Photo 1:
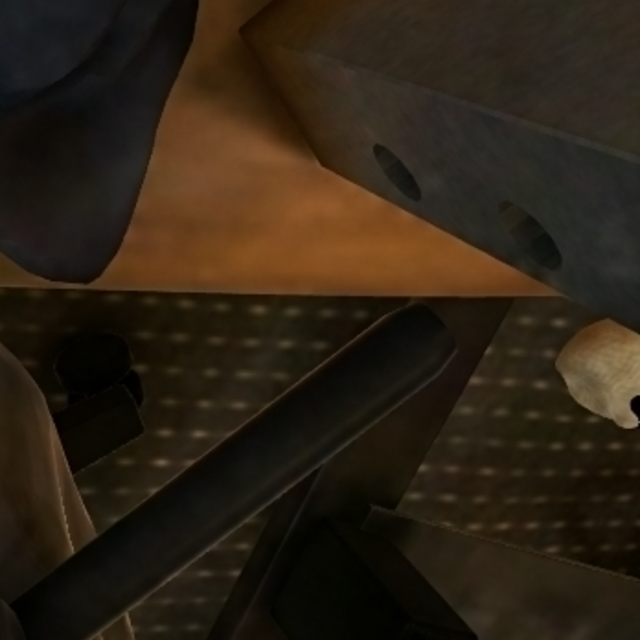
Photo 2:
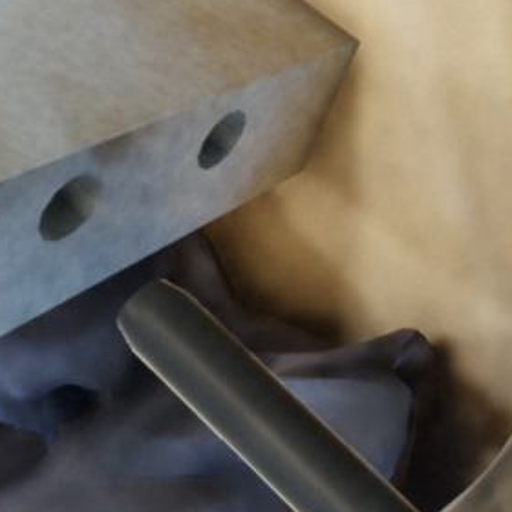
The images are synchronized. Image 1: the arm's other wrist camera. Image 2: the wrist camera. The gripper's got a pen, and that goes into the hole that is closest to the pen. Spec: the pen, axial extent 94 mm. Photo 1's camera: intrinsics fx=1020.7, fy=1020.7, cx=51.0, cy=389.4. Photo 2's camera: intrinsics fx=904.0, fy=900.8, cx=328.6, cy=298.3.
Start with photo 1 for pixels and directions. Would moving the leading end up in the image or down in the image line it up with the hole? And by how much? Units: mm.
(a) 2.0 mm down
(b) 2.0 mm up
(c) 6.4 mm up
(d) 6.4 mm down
b
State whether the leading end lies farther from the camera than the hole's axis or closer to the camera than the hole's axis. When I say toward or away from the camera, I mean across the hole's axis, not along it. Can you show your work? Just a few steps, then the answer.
Photo 1: leading end at [434, 326], hole at [529, 236]
Photo 2: leading end at [141, 302], hole at [71, 207]
Let g be the gap along the axis, d the offset away from photo 1's camera, and s the offset downward in photo 1
s ≈ 2.0 mm
In photo 1 it looks 16.6 mm out along the axis: 0.95 g + 0.31 d = 16.6
In photo 2 it looks 4.0 mm across the axis (down is positive): -1.0 d - 0.09 s = 4.0
Solving: g = 18.8 mm, d = -4.2 mm
Final answer: closer
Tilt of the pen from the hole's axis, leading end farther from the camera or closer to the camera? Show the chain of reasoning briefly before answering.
If it were straight, the pen would be seen about 78° from end-on
It's seen about 74° from end-on
Its back end leans 78 - 74 = 4° closer to the camera, so its leading end points farther from the camera
Final answer: farther
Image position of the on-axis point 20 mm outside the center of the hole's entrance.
[413, 324]
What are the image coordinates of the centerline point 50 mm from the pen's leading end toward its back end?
[148, 545]
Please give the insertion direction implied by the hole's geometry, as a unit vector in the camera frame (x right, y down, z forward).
[0.78, -0.62, -0.11]
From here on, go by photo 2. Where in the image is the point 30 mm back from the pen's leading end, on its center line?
[294, 451]
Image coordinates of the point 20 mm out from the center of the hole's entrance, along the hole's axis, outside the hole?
[170, 289]
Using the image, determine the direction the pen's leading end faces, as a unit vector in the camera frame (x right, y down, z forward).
[-0.72, -0.66, 0.22]
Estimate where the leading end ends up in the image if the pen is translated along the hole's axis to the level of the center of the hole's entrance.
[46, 223]
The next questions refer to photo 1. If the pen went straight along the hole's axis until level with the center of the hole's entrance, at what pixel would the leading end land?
[547, 240]
